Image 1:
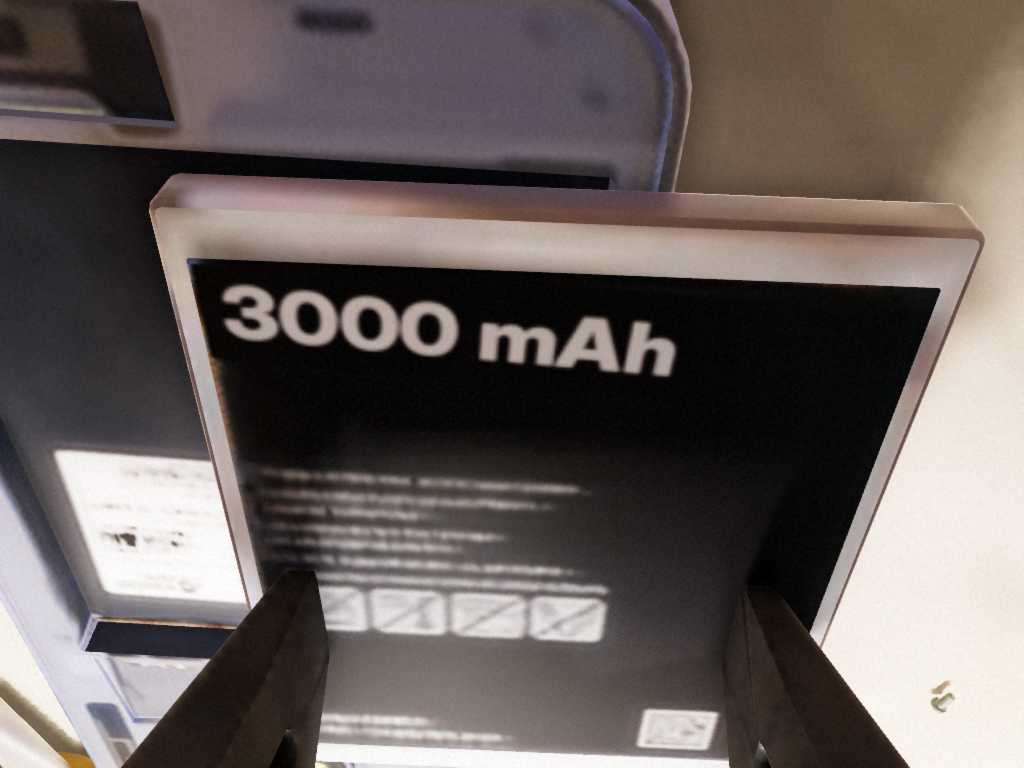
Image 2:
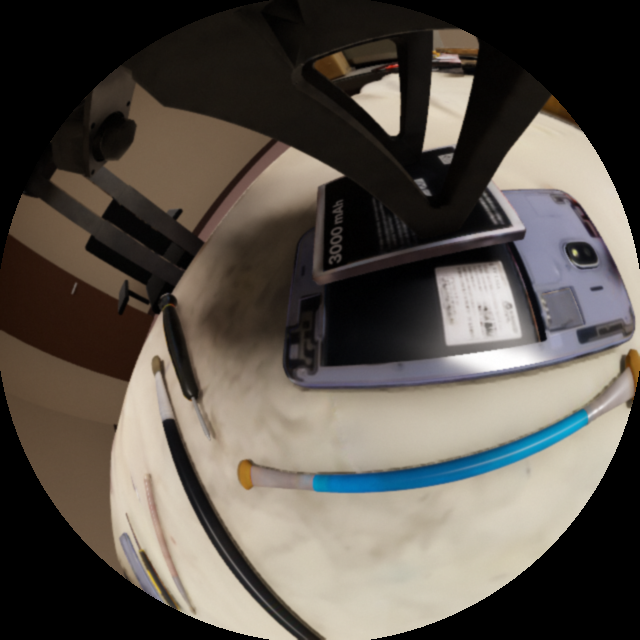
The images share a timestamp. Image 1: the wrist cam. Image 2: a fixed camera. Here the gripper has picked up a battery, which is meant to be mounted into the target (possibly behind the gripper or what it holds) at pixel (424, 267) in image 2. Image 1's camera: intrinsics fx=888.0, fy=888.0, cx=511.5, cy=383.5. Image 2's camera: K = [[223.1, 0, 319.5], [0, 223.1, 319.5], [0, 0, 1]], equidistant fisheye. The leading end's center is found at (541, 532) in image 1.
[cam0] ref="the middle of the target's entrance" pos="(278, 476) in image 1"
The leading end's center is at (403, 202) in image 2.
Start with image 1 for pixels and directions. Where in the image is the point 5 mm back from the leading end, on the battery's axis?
(541, 569)
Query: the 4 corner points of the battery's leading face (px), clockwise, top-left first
(166, 170), (967, 201), (762, 746), (292, 725)
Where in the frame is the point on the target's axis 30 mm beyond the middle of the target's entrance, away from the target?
(199, 733)
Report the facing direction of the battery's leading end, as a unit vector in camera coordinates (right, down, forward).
[0.03, -0.62, 0.79]
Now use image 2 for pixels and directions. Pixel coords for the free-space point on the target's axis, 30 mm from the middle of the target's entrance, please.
(414, 203)
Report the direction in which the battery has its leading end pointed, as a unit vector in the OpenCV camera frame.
[0.50, 0.35, 0.79]
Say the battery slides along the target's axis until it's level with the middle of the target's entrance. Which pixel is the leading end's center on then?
(406, 214)
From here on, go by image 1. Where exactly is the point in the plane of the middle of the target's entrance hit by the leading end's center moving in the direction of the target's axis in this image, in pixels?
(541, 483)
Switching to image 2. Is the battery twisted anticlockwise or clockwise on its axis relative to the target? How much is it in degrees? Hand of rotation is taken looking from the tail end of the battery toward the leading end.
2° anticlockwise
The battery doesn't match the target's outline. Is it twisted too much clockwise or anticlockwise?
anticlockwise
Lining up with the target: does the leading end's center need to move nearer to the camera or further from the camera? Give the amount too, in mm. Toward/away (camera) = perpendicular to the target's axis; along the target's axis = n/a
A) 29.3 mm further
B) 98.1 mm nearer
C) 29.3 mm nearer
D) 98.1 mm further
C
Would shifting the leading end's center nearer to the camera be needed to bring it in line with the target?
Yes
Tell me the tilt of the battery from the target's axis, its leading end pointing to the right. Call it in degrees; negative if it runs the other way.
4
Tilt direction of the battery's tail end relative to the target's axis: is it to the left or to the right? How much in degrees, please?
4° left
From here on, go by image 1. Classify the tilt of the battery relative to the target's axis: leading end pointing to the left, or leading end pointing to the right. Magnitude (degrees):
1° right
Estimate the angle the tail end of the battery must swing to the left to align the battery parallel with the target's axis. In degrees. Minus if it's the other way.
-1
